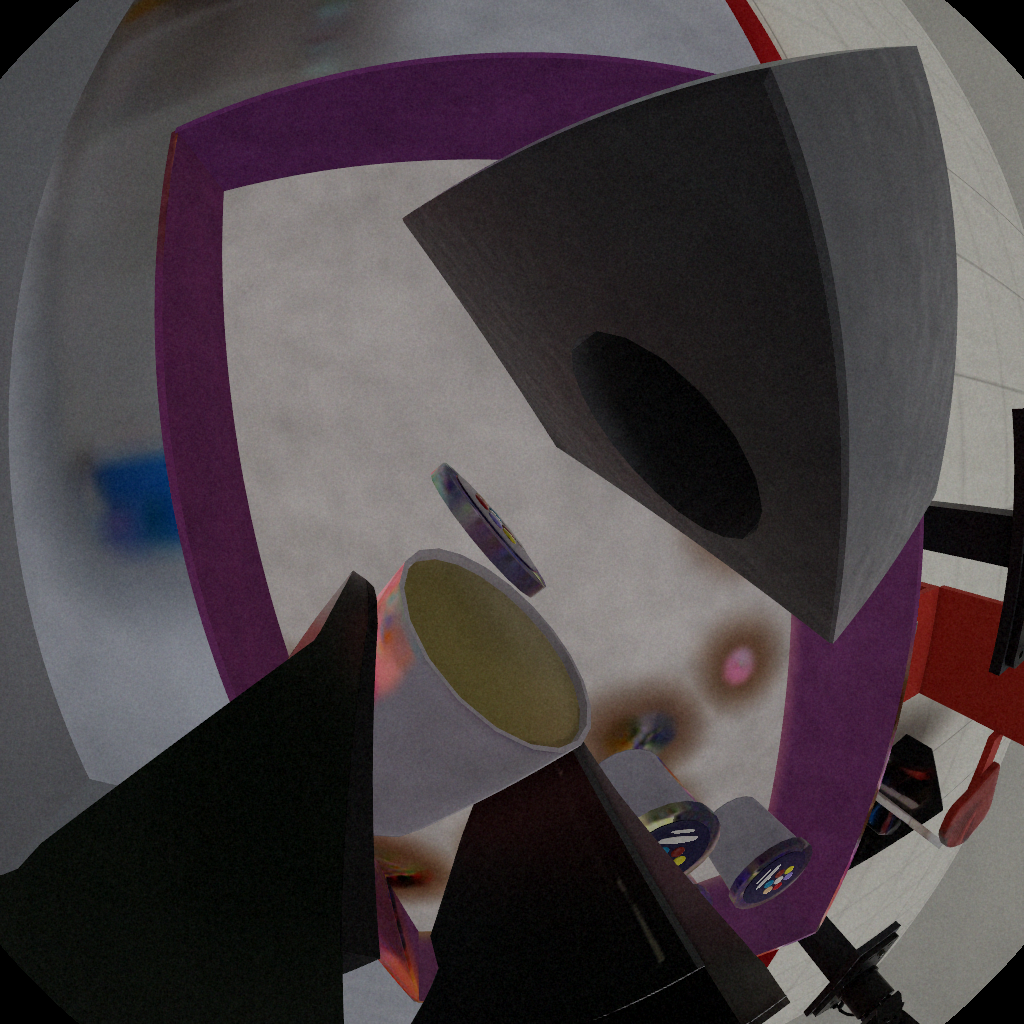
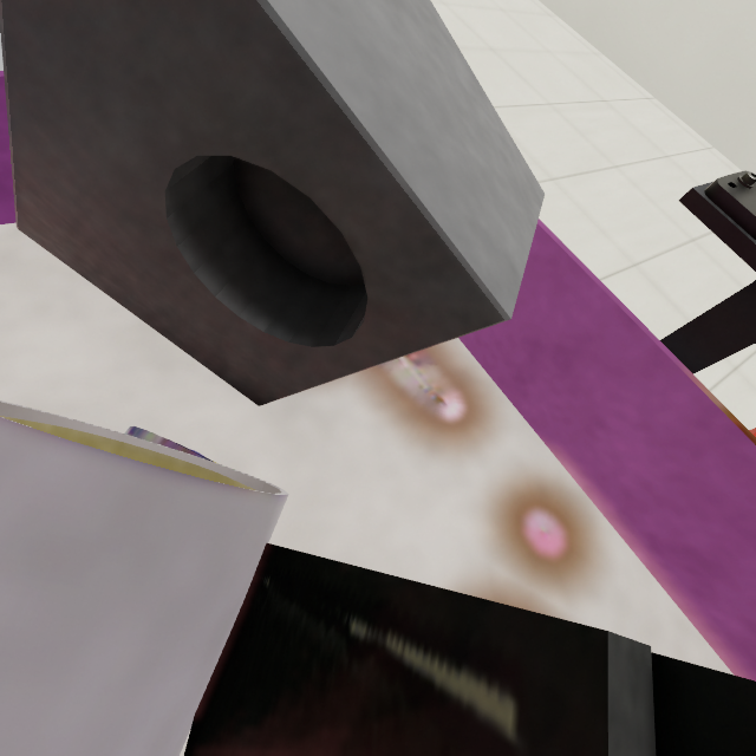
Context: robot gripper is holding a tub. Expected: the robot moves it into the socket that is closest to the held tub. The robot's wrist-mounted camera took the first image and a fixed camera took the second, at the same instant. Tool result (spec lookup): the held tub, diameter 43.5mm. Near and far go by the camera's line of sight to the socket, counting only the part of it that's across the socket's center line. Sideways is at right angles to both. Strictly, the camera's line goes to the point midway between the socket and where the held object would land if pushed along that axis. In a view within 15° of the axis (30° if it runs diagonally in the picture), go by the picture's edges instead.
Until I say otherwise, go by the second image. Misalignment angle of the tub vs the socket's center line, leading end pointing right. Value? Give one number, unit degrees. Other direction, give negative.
-13.1

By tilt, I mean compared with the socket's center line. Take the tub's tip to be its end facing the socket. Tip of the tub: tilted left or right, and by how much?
Left by 13.1°

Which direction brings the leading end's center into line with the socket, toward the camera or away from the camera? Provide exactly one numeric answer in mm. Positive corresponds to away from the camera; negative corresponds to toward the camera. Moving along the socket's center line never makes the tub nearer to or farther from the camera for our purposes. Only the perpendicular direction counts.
8.7

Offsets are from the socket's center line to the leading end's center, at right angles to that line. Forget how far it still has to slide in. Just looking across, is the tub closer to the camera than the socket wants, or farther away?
closer

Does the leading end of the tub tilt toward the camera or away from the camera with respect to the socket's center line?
toward

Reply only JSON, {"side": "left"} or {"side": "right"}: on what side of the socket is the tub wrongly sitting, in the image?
{"side": "right"}

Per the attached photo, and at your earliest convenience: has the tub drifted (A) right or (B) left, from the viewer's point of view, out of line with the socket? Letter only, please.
A
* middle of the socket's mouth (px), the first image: (659, 441)
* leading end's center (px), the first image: (504, 642)
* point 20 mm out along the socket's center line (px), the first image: (583, 509)
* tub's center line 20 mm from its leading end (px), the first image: (435, 701)
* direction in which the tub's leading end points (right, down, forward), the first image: [0.67, -0.69, -0.25]
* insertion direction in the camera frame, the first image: [0.76, -0.65, 0.04]
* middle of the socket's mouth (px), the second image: (266, 270)
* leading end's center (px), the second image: (148, 448)
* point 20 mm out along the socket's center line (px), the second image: (214, 332)
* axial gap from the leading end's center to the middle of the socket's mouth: 46.0 mm
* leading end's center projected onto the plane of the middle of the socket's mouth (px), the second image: (295, 264)
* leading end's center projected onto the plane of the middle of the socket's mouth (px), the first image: (696, 470)
